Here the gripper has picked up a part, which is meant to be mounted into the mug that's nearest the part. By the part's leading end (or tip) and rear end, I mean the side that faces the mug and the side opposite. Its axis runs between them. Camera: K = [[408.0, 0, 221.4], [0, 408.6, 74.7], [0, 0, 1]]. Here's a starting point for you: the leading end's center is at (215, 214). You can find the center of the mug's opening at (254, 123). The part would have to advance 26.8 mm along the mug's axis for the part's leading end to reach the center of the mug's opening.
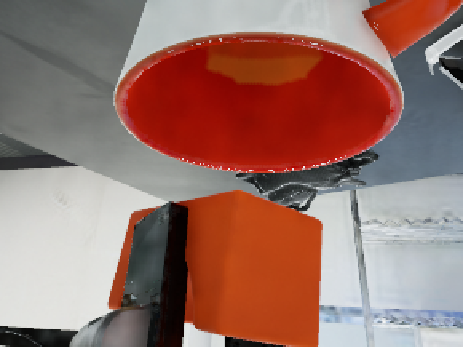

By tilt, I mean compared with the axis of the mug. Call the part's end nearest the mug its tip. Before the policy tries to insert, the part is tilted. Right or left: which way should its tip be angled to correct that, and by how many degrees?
Left, 6 degrees

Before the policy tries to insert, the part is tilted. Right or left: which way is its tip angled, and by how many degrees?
Right, 6 degrees

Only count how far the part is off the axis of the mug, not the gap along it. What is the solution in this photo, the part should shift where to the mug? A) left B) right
B

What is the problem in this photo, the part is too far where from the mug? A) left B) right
A

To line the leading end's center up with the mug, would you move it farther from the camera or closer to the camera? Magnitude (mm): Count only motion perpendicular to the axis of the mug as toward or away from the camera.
closer, 9.0 mm

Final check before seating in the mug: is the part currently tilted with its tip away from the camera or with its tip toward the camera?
It is tilted with its tip 3° toward the camera.

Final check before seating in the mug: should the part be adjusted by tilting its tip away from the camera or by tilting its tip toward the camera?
It should be adjusted by tilting its tip 3° away from the camera.

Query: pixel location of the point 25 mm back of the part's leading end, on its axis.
(200, 307)

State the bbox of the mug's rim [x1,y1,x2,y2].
[124, 43, 391, 170]

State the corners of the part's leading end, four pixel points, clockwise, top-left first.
(130, 210), (238, 187), (325, 219), (201, 231)

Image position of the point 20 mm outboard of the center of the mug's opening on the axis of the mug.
(254, 184)

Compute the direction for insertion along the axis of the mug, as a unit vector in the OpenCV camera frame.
[0.05, -0.83, 0.56]

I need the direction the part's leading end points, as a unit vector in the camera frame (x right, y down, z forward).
[0.16, -0.85, 0.51]

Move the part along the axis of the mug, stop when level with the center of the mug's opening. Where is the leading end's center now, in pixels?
(219, 134)

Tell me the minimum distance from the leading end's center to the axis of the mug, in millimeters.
14.7 mm
